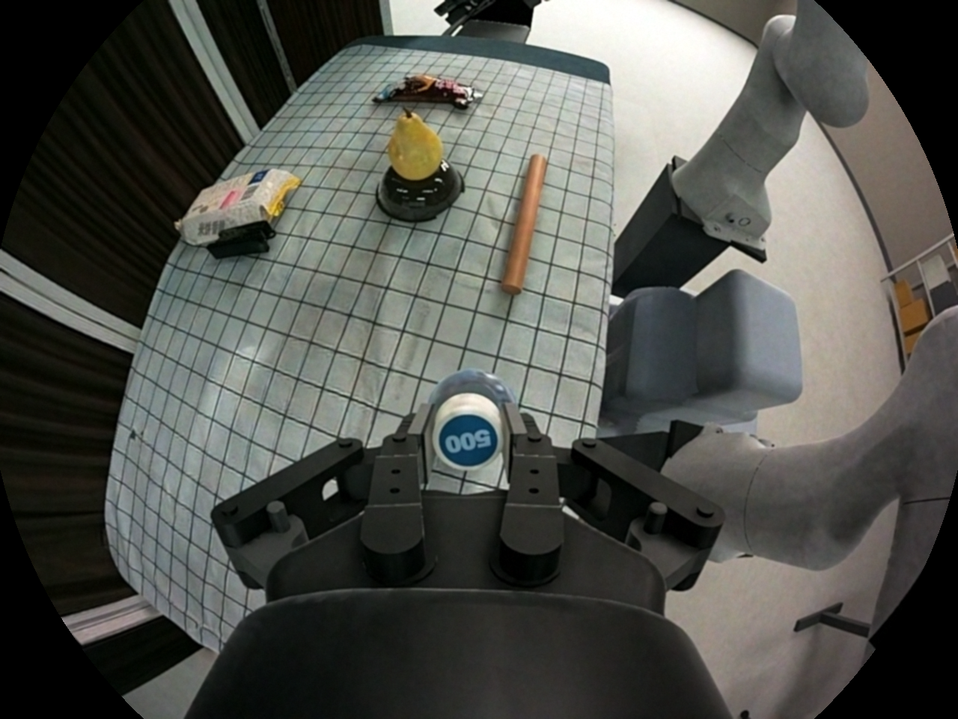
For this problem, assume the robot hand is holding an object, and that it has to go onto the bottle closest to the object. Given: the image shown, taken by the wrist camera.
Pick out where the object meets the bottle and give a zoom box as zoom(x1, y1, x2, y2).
zoom(350, 340, 510, 500)
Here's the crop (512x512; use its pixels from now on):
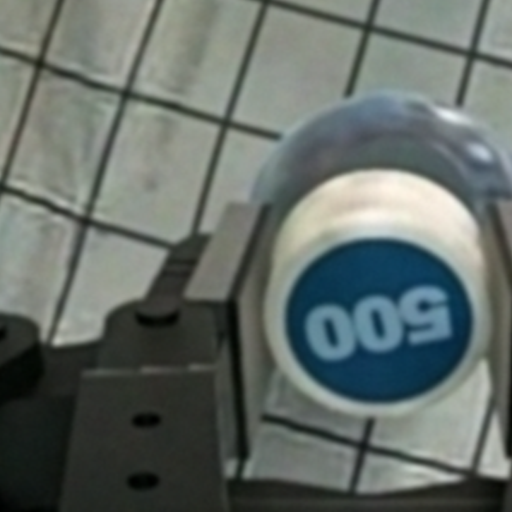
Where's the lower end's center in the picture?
(379, 271)
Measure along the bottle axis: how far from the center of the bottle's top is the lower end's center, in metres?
Can't tell exactly from nearly end-on: about 0.0140 to 0.0320 m. A side view would settle it.
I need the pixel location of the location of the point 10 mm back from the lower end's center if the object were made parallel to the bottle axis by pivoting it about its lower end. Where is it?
(380, 267)
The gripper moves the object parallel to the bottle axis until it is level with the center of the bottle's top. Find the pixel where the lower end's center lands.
(379, 278)
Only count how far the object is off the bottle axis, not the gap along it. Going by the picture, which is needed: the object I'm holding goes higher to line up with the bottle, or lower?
higher
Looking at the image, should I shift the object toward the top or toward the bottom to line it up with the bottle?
Shift it toward the top of the image.
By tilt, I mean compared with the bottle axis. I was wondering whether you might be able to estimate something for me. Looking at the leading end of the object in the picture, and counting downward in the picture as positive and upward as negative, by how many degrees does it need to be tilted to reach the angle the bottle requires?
+27°
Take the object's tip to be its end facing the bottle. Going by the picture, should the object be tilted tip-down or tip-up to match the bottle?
tip-down
